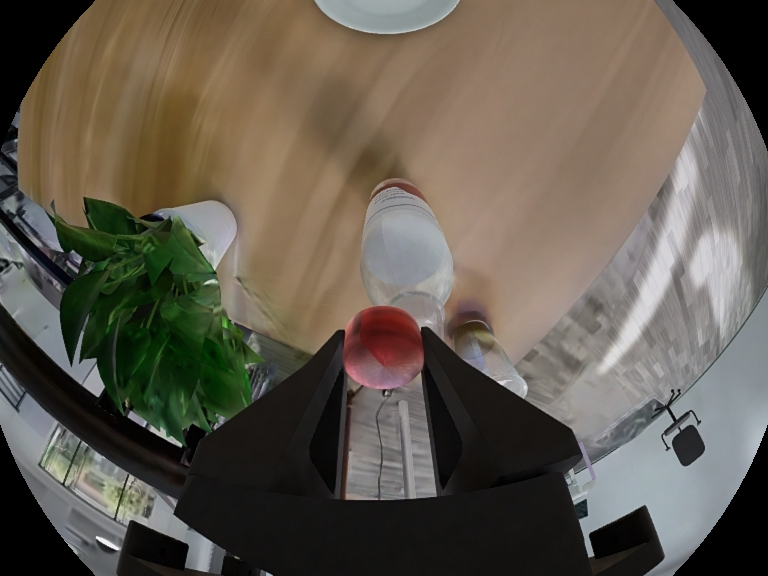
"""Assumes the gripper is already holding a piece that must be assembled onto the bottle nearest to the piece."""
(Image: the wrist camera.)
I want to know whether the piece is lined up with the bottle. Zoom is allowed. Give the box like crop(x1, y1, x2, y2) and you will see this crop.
crop(280, 230, 520, 470)
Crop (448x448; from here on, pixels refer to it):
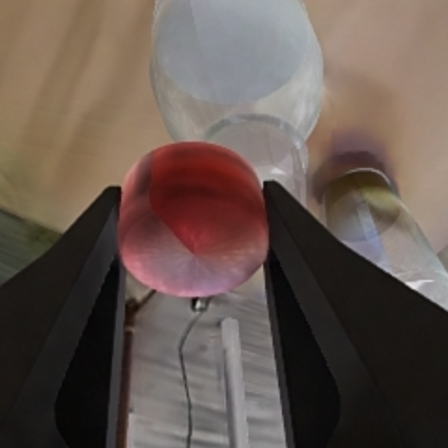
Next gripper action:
Shift the piece 14.6 mm right and 7.9 mm to the far side. Then slide it straight on.
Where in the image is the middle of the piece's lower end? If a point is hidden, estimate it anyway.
[192, 198]
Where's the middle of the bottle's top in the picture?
[254, 202]
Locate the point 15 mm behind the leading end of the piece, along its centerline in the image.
[194, 247]
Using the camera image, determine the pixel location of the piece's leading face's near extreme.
[185, 141]
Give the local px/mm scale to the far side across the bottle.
2.9
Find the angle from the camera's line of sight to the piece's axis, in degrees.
42.8 degrees
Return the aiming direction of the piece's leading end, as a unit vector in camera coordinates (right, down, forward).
[-0.03, -0.54, 0.84]
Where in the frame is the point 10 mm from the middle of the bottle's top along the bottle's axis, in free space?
[258, 231]
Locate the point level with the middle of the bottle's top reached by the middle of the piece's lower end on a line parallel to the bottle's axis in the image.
[192, 182]
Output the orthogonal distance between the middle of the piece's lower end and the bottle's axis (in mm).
16.6 mm
